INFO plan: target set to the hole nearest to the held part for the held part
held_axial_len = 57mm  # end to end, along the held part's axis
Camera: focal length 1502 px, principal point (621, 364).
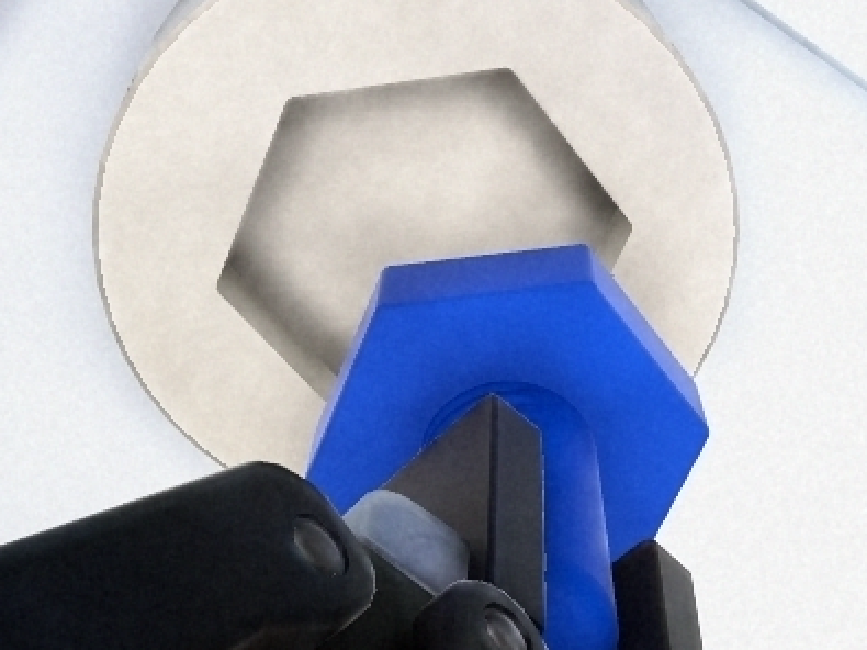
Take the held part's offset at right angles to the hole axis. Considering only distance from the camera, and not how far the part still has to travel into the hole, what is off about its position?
It is too far from the camera

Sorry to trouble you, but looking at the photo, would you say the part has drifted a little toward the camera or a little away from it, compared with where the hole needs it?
away

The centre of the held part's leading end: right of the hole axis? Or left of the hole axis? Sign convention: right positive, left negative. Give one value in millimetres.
8.0

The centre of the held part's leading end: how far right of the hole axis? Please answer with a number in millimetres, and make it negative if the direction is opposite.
8.0

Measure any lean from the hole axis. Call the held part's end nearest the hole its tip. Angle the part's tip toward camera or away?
toward

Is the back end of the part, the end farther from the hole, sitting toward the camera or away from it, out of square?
Toward the camera

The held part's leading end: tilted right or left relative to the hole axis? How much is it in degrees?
right, 4.1°

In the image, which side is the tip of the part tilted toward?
Right
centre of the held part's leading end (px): (507, 408)
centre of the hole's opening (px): (427, 257)
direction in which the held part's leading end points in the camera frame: [-0.08, -0.43, 0.90]
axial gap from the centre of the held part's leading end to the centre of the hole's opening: 16.4 mm
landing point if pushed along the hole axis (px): (497, 354)
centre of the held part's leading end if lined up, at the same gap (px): (431, 306)
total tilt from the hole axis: 4.6°
